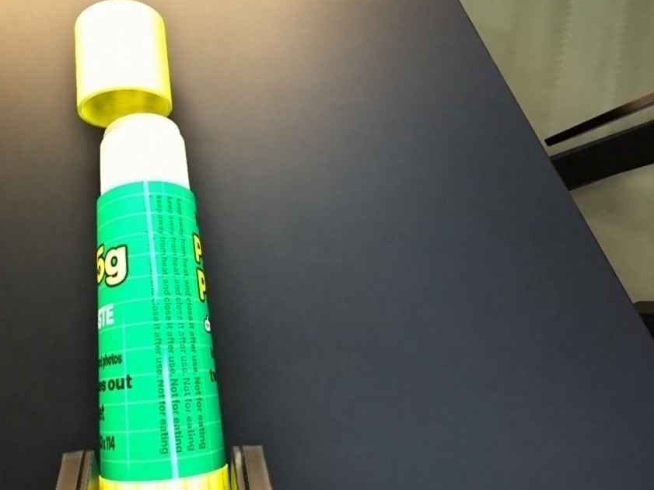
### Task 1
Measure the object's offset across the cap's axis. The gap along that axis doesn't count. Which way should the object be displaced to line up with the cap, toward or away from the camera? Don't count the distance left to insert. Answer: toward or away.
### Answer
toward
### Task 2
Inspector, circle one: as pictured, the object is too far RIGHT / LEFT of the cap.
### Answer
Right
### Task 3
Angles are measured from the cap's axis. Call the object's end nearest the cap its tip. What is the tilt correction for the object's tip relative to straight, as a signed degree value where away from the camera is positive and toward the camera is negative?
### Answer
-12°
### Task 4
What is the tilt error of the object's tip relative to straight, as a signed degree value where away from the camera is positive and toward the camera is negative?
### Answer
+12°
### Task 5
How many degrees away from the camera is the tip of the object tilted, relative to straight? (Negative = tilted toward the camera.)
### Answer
12°
